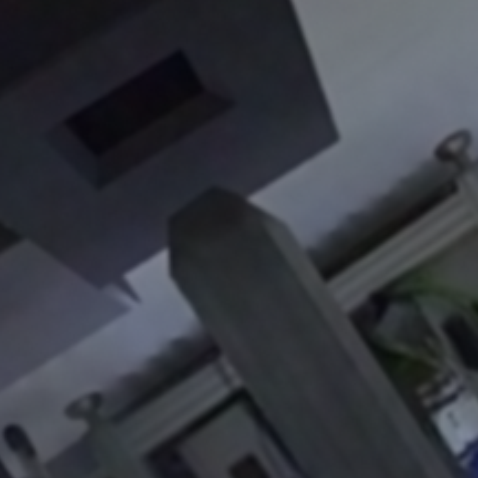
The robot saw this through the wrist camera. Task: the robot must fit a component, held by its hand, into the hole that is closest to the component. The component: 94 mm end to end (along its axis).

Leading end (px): (199, 205)
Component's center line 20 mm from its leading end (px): (341, 415)
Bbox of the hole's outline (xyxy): [48, 42, 230, 185]
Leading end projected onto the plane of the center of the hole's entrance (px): (170, 159)
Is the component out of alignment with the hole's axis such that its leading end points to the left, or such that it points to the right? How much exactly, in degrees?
Left, 1.0 degrees
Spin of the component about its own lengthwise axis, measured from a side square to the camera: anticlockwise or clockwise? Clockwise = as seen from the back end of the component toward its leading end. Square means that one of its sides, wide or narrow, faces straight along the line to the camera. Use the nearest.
Anticlockwise
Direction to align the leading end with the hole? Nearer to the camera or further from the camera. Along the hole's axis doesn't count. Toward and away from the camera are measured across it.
Nearer
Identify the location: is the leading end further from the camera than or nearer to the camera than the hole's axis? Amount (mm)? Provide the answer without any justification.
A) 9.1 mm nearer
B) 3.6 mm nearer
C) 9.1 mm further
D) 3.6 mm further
C
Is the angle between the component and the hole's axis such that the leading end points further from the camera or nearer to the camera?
Nearer
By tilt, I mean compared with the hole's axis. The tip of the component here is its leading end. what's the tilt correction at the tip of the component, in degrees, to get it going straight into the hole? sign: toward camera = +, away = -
-4.0°
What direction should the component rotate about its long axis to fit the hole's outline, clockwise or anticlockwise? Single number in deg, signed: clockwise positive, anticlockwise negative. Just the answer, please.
11.9
